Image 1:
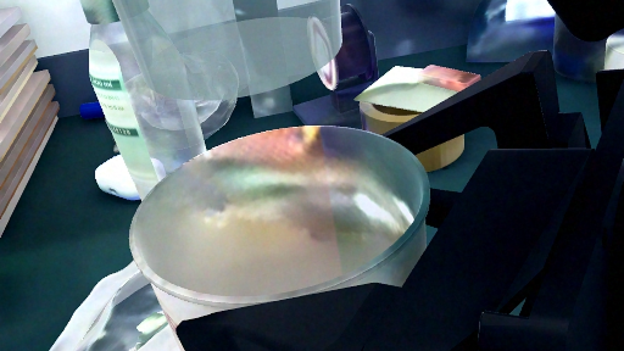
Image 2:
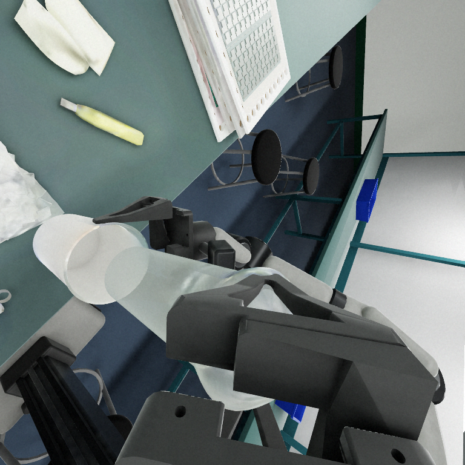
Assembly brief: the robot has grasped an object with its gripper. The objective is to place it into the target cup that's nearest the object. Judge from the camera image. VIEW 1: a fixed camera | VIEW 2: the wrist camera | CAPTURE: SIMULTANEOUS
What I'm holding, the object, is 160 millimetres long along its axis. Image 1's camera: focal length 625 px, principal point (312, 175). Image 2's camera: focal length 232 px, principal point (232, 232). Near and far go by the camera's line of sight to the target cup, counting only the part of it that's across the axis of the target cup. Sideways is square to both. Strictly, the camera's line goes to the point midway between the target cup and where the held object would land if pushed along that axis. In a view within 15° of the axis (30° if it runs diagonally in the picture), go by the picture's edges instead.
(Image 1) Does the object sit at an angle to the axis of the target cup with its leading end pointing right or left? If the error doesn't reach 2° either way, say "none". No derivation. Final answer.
none
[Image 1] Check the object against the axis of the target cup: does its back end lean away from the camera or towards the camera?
towards
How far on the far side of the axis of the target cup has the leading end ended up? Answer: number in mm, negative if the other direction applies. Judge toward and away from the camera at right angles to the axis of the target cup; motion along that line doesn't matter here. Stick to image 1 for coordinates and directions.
3.4
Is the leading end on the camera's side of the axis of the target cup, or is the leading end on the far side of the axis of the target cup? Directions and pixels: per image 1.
far side
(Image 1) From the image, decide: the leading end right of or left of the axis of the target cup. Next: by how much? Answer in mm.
0.6 mm left
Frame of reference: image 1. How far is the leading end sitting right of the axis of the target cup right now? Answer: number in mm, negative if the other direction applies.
-0.6
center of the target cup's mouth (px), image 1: (278, 196)
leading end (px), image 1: (242, 53)
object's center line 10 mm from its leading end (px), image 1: (234, 16)
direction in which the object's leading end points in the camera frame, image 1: [0.15, 0.82, 0.55]
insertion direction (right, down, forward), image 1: [0.16, 0.84, 0.52]
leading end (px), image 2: (132, 273)
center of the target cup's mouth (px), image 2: (113, 263)
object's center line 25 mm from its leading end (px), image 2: (149, 281)
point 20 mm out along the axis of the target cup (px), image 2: (122, 268)
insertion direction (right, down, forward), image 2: [-0.79, -0.17, 0.58]
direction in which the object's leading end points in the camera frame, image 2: [-0.81, -0.18, 0.56]
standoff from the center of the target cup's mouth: 43.4 mm
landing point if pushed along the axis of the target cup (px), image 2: (110, 262)
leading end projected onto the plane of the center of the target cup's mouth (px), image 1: (275, 191)
